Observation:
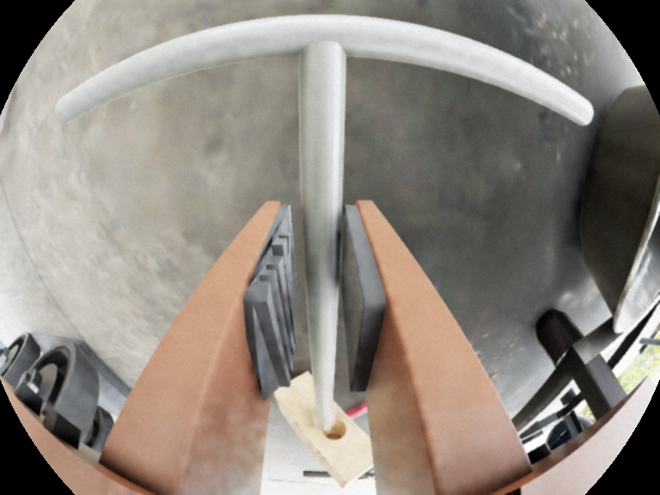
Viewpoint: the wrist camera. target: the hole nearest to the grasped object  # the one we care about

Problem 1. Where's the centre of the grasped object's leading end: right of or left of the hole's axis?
Left

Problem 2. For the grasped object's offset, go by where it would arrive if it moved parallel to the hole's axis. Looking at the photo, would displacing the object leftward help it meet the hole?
No

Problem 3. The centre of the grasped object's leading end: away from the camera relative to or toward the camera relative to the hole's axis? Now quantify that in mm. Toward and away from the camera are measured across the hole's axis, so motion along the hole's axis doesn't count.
4.5 mm away

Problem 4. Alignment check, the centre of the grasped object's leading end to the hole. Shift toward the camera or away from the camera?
Toward

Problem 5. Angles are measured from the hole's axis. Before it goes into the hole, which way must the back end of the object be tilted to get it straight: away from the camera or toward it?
The back end must be tilted 2° away from the camera.

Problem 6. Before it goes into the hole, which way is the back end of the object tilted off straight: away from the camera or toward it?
The back end is tilted 2° toward the camera.
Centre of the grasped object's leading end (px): (324,421)
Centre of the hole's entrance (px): (334,429)
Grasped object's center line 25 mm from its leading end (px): (323,409)
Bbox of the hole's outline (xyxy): [322, 419, 346, 439]
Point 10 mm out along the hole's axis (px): (334,424)
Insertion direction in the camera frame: [-0.01, 0.87, 0.49]
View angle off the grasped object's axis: 18°
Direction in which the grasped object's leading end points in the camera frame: [-0.01, 0.86, 0.52]
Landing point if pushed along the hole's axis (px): (324,423)
